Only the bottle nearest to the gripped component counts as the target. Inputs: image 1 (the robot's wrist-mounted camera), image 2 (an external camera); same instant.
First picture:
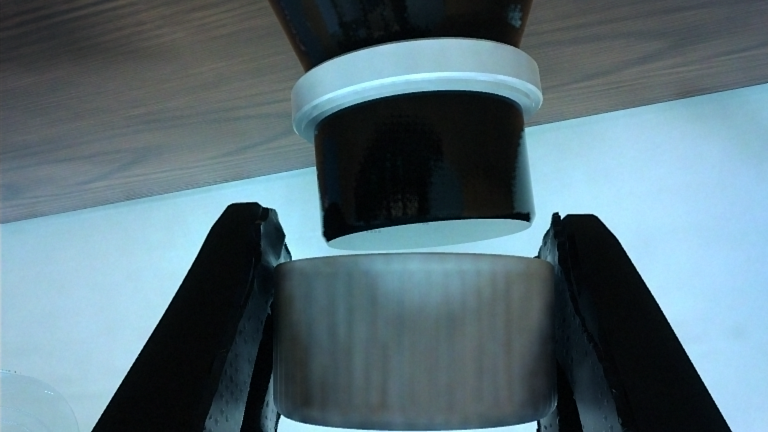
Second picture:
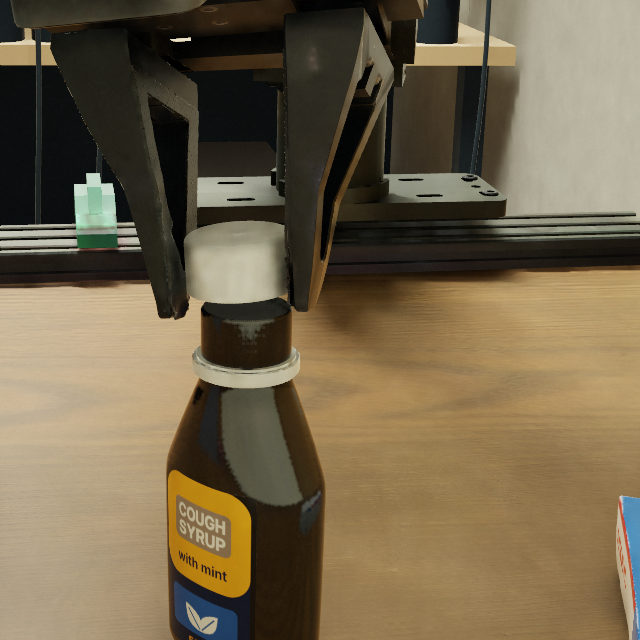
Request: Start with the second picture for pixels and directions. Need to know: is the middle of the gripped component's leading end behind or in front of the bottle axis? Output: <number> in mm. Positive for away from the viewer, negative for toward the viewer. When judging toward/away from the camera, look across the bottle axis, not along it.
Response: 4.7
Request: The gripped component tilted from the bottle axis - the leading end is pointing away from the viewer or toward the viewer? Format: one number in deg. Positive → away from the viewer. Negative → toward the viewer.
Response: -1.6
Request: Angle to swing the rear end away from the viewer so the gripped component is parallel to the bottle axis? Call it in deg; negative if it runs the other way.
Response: -1.6
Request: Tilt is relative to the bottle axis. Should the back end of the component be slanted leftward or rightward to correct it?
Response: It should be slanted rightward.
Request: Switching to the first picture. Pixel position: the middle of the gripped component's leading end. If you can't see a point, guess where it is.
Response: (412, 267)
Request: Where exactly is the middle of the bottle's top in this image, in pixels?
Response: (428, 236)
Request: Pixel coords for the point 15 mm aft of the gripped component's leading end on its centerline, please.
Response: (414, 407)
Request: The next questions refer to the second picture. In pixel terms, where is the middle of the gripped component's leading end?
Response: (241, 287)
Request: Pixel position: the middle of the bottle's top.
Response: (246, 305)
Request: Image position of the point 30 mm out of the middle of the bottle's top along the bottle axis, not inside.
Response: (248, 199)
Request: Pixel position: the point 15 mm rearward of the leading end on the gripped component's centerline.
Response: (238, 234)
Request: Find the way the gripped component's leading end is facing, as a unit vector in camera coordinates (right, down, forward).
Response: [0.05, 0.95, 0.31]
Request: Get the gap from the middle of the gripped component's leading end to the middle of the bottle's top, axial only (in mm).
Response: 3.8 mm
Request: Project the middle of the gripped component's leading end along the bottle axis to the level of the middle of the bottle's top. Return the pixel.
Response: (241, 300)
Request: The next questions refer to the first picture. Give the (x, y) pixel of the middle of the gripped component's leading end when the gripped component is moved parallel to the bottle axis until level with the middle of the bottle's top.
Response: (409, 233)
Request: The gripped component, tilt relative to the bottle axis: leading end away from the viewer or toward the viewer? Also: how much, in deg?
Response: away, 0.8 degrees
